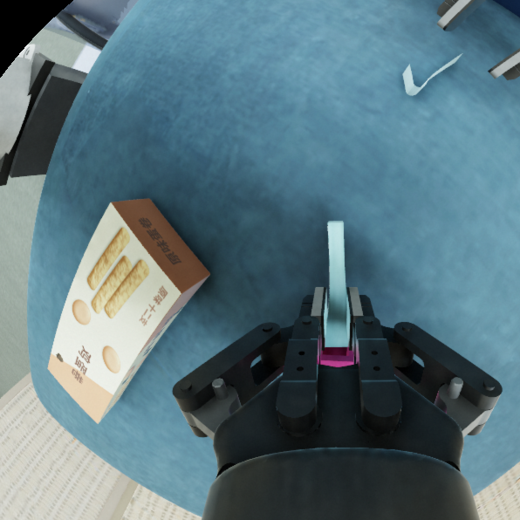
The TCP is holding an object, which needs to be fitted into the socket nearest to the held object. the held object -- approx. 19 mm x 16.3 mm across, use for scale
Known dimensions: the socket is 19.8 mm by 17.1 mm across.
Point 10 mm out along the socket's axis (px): (336, 334)
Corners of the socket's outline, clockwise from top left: (322, 339), (347, 341), (348, 355), (321, 354)

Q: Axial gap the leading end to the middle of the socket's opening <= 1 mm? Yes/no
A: No

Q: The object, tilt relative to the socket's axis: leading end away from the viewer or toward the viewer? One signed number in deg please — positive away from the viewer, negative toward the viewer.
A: -1

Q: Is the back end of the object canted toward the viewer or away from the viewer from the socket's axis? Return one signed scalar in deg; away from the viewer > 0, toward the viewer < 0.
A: +1
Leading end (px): (335, 340)
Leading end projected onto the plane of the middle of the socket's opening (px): (334, 346)
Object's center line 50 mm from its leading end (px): (333, 265)

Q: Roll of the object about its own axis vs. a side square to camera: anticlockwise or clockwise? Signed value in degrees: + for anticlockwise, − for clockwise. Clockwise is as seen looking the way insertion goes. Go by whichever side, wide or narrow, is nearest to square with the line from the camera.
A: -1
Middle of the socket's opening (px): (335, 347)
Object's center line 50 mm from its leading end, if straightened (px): (339, 265)
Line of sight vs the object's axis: 63°

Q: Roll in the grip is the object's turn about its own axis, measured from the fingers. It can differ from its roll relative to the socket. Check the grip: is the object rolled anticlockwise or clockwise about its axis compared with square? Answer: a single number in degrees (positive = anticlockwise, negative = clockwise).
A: 0
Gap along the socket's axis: 4.4 mm

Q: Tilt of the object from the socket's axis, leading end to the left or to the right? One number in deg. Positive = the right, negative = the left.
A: +5

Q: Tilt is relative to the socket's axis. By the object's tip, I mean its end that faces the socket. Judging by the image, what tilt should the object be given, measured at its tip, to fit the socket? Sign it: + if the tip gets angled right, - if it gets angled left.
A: -5°
